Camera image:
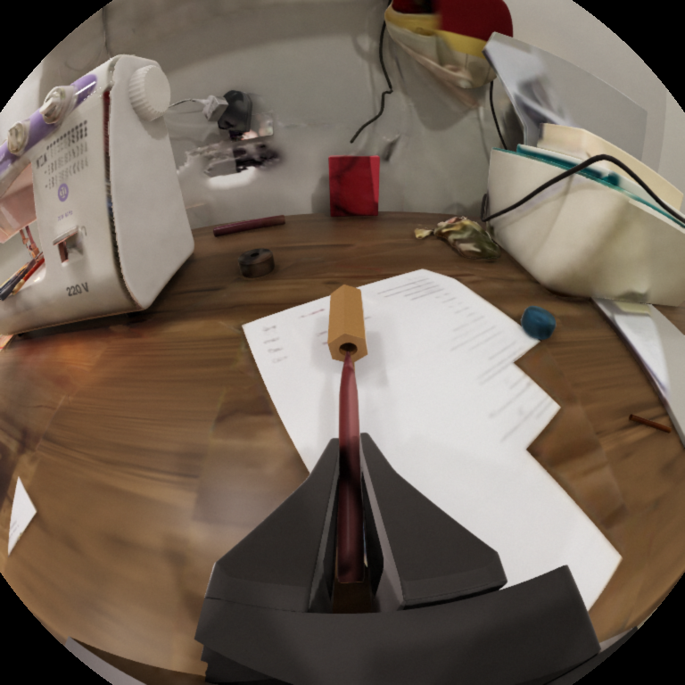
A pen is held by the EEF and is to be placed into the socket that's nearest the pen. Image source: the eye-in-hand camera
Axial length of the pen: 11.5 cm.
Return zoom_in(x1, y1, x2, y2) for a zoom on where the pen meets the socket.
zoom_in(290, 310, 390, 410)
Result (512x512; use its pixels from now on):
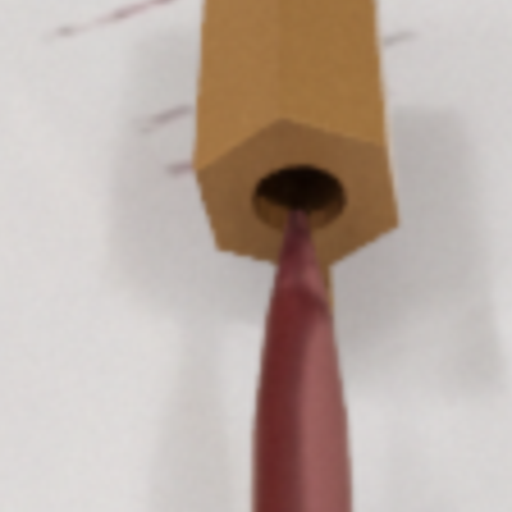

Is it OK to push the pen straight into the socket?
Yes. It's lined up and straight, so slide it straight in.
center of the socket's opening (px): (298, 200)
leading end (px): (296, 212)
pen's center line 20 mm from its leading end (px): (299, 351)
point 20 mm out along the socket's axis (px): (301, 336)
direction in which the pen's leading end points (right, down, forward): [0.00, -0.67, 0.74]
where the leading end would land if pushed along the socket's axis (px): (296, 198)
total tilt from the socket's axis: 0°
